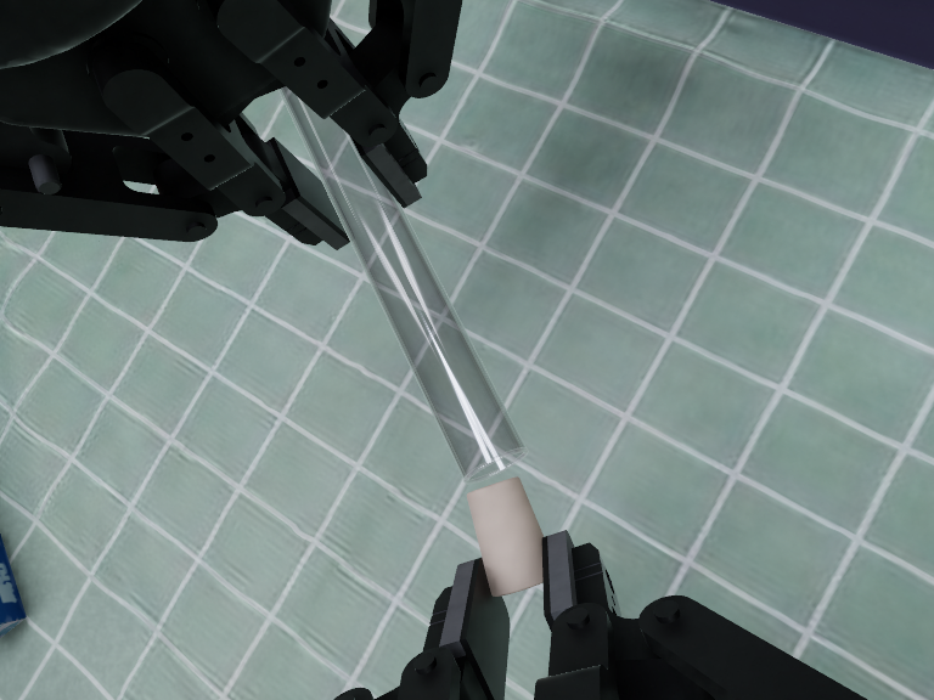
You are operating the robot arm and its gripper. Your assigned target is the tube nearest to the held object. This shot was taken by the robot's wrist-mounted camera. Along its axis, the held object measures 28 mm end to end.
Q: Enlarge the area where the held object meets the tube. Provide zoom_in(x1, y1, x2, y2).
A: zoom_in(370, 390, 610, 630)
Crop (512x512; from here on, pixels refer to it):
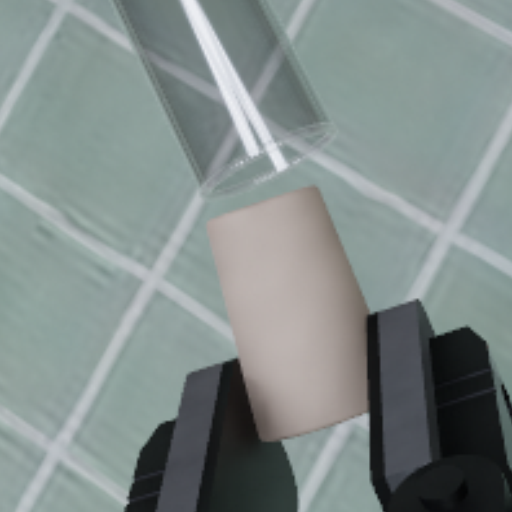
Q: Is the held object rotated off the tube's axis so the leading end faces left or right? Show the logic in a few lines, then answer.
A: Leading end at (261, 202)
20 mm back along its center line: (311, 355)
If it were straight, that would be at (331, 347)
The difference has a component of 21.9 px left
At about 7.96 px/mm, that's 21.9 / 7.96 = 2.8 mm
Its back end leans asin(2.8 / 20) = 8° that way, so its leading end points right
=> Right
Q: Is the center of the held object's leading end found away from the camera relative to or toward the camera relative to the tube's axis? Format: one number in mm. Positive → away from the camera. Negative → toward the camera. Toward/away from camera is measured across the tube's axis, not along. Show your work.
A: Leading end at (261, 202), tube at (271, 166)
Gap along the axis ≈ 3.2 mm
Pushed straight in, it lands at (250, 180)
Its miss has a component of 2.5 px away from the camera
Scale that way ≈ 1.35 px/mm
Offset = 2.5 / 1.35 = 1.9 mm
=> 1.9
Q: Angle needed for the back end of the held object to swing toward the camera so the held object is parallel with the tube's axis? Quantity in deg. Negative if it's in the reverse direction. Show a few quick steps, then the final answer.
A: If it were straight, the held object would be seen about 81° from end-on
It's seen about 88° from end-on
Its back end leans 88 - 81 = 7° away from the camera, so its leading end points toward the camera
=> 7
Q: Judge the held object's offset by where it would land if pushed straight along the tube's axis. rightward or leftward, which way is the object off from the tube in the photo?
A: leftward
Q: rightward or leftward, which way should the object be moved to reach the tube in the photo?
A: rightward
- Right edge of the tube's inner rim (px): (330, 136)
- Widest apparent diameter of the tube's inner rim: 132 px
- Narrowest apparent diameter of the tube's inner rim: 23 px
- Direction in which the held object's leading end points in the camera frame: [-0.31, -0.93, 0.21]
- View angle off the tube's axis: 80°
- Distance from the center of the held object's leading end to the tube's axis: 3.7 mm
